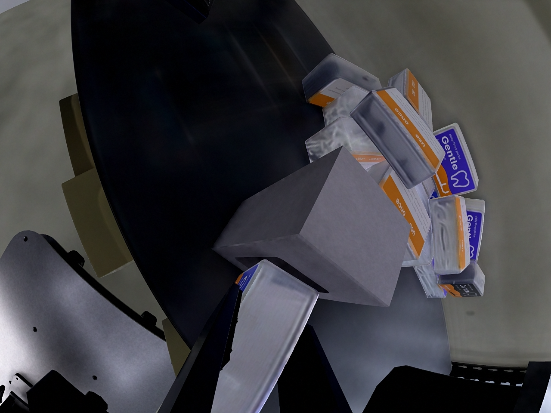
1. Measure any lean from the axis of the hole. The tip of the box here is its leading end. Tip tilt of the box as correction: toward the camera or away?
As correction, the tip should be tilted 4° toward the camera.
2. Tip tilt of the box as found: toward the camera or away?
As found, the tip is tilted 4° away from the camera.
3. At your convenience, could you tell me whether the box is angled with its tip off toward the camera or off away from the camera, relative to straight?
Away
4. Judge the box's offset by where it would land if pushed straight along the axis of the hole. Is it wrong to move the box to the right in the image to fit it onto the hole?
Yes
